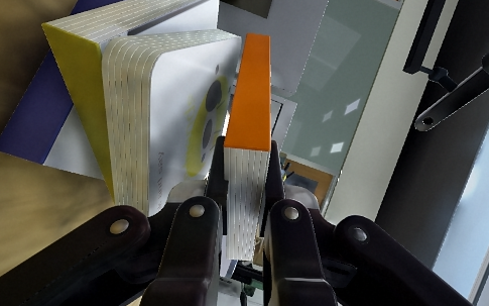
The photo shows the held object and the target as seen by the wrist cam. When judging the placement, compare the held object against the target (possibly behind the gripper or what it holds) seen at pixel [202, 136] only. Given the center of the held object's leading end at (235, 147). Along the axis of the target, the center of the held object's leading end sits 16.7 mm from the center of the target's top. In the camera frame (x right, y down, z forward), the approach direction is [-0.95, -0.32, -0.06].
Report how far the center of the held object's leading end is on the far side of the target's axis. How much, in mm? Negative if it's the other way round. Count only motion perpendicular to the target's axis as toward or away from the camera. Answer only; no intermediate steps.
11.9
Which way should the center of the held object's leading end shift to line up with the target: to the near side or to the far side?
Near side
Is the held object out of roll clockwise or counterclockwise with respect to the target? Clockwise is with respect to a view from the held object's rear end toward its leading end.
Counterclockwise
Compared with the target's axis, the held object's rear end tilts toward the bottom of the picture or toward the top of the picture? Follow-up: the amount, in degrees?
14° up
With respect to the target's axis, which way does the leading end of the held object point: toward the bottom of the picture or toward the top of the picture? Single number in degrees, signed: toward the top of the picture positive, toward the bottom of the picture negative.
-14
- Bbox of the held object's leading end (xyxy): [218, 32, 244, 263]
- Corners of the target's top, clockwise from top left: (151, 56), (243, 35), (217, 158), (150, 267)
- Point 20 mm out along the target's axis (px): (239, 148)
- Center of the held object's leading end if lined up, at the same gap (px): (233, 146)
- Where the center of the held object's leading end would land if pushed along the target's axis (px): (207, 138)
